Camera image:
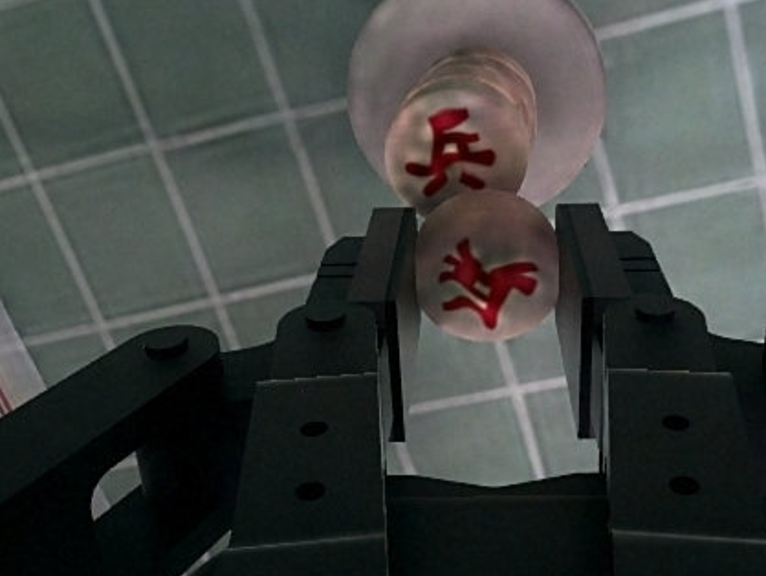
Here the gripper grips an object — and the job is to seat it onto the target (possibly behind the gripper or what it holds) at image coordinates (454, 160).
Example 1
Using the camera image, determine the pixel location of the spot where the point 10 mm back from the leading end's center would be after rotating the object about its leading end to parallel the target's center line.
[481, 275]

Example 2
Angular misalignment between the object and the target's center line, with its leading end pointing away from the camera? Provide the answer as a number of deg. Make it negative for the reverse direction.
-5

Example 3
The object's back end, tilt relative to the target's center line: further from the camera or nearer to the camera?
further

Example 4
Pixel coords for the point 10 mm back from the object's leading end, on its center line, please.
[487, 281]

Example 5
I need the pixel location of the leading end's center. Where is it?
[486, 252]

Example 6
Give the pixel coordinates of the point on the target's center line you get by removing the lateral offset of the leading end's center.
[450, 170]

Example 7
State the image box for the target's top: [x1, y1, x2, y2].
[382, 89, 525, 228]

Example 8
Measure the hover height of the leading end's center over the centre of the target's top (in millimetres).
5.3 mm

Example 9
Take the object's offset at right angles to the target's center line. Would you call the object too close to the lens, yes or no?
No

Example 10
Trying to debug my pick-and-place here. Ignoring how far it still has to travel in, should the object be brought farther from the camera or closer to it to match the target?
Closer

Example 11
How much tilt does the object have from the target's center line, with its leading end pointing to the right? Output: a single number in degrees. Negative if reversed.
-7

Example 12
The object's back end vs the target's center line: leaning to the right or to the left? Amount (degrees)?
right, 7 degrees

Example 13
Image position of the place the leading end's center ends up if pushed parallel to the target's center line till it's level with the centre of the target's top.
[488, 241]
